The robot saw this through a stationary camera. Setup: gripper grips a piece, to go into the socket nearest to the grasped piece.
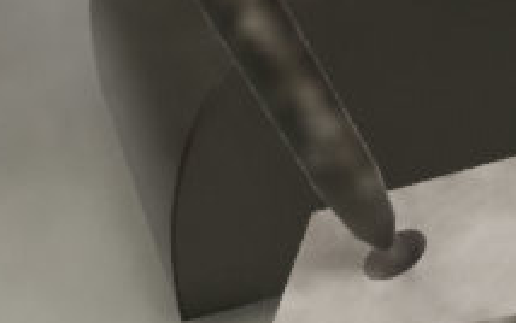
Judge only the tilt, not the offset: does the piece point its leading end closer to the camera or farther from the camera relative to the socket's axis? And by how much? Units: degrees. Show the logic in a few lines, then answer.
If it were straight, the piece would be seen about 56° from end-on
It's seen about 60° from end-on
Its tail end leans 60 - 56 = 4° farther from the camera, so its leading end points closer to the camera
Answer: 4 degrees closer
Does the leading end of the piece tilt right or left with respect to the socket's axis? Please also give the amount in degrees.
1 degree left
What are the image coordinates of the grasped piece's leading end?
(388, 247)
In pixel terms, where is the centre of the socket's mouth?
(394, 254)
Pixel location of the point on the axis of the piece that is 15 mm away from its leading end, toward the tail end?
(331, 152)
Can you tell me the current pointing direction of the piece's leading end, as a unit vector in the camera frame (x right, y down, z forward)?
[0.50, 0.67, 0.55]
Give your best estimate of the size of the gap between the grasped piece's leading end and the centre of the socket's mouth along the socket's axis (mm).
1.4
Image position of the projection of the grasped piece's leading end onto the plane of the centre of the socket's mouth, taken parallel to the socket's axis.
(393, 255)
